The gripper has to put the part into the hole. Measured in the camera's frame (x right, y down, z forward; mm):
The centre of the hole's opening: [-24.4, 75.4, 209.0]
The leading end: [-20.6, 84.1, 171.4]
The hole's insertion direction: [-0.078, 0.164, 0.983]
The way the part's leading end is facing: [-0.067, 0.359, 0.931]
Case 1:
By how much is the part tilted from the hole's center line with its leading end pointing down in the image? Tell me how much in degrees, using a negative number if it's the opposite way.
12
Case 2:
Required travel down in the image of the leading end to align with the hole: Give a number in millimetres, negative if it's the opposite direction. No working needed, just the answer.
-14.8
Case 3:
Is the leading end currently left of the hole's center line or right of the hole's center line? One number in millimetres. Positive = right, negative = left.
1.0
